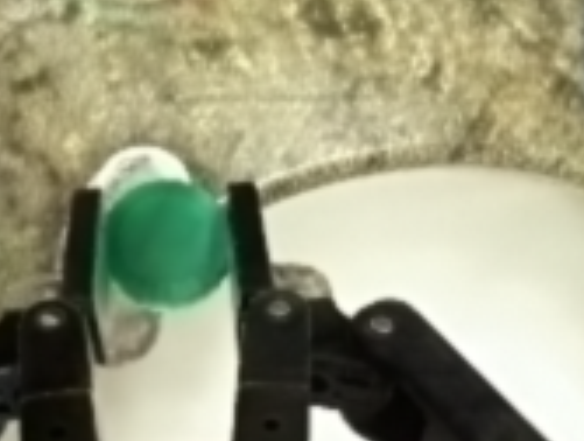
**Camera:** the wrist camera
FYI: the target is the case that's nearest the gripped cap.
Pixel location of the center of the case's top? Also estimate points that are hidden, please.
[143, 195]

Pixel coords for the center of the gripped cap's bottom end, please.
[166, 247]

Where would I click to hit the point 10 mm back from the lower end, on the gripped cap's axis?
[166, 239]

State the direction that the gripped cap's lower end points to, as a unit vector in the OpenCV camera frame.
[-0.01, 0.43, 0.90]

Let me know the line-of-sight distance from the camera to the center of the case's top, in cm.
22.1 cm

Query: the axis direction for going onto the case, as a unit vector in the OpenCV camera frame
[-0.02, 0.30, 0.95]

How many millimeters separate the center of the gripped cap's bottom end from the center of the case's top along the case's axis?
Hard to tell when looking along the axis: roughly 5 to 28 mm. A look from the side would settle it.

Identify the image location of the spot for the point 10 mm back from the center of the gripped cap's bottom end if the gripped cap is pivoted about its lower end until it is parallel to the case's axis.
[166, 245]

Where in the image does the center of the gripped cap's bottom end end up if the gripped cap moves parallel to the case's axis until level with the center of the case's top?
[166, 252]

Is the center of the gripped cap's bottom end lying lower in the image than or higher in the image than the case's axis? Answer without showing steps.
lower

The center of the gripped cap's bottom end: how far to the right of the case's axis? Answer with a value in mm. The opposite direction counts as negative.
6.2
